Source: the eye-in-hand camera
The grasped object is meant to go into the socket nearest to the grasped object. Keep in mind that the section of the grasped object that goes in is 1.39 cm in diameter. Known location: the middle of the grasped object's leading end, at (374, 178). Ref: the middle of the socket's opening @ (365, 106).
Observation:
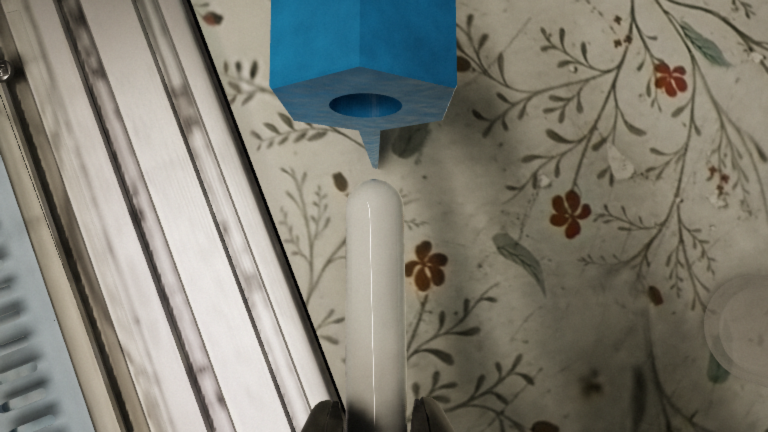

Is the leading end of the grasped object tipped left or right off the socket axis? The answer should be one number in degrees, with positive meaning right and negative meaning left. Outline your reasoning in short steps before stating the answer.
Leading end at (374, 178)
50 mm back along its center line: (376, 393)
If it were straight, that would be at (374, 405)
The difference has a component of 1.9 px right
At about 4.42 px/mm, that's 1.9 / 4.42 = 0.4 mm
Its rear end leans asin(0.4 / 50) = 0° that way
Final answer: 0
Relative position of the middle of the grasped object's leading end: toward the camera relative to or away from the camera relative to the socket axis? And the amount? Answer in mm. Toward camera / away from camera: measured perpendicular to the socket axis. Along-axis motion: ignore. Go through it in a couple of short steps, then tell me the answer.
Leading end at (374, 178), socket at (365, 106)
Gap along the axis ≈ 17.5 mm
Pushed straight in, it lands at (374, 104)
Its miss has a component of 2.5 px toward the camera
Scale that way ≈ 1.44 px/mm
Offset = 2.5 / 1.44 = 1.7 mm
Final answer: 1.7 mm toward
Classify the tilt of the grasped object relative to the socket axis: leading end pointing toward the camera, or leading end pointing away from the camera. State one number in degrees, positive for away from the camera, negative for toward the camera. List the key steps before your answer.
Leading end at (374, 178)
50 mm back along its center line: (376, 393)
If it were straight, that would be at (374, 405)
The difference has a component of 9.9 px away from the camera
At about 1.49 px/mm, that's 9.9 / 1.49 = 6.6 mm
Its rear end leans asin(6.6 / 50) = 8° that way, so its leading end points toward the camera
Final answer: -8
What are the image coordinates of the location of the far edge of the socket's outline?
(366, 117)
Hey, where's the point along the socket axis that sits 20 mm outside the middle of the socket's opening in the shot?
(365, 190)
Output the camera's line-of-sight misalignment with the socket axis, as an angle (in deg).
71
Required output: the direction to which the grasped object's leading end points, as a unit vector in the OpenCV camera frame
[-0.01, -1.00, -0.05]
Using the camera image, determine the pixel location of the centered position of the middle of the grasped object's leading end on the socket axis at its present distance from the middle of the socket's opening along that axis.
(365, 180)
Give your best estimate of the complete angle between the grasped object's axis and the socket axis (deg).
8
